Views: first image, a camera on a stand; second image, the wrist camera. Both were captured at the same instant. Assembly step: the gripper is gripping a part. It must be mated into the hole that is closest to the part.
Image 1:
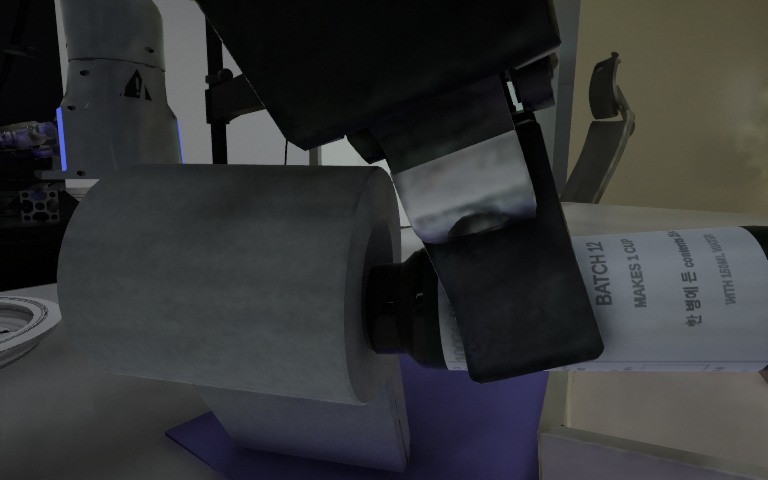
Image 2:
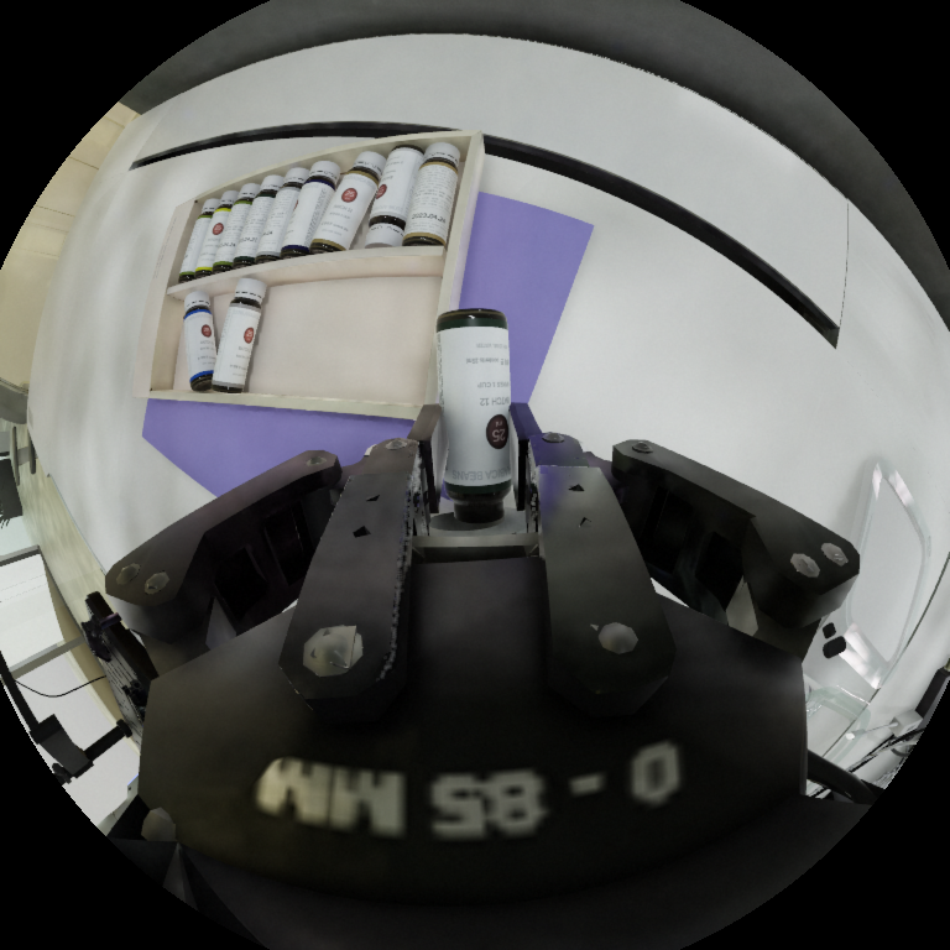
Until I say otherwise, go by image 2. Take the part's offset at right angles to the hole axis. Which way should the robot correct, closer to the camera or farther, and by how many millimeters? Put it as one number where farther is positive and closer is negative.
-3 mm
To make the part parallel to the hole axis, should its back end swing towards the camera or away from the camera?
away
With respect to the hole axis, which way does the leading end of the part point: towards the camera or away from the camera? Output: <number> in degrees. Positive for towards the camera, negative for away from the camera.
-7
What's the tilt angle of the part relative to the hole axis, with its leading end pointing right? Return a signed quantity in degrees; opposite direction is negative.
0
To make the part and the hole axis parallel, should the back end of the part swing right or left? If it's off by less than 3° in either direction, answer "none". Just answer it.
none
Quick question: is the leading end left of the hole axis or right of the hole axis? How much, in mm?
5 mm right
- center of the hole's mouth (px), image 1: [379, 283]
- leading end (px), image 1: [378, 308]
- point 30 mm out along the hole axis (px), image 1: [526, 294]
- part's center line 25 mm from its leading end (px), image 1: [505, 304]
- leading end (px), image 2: [479, 514]
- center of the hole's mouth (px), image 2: [465, 519]
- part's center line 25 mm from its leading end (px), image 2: [476, 445]
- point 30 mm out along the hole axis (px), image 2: [461, 434]
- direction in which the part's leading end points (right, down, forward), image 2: [0.04, 0.97, 0.25]
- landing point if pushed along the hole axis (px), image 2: [479, 517]
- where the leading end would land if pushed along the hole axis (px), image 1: [373, 308]
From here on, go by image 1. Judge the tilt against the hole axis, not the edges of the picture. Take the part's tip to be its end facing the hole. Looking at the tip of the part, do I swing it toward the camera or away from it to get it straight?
Toward
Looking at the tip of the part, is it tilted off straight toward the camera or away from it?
Away
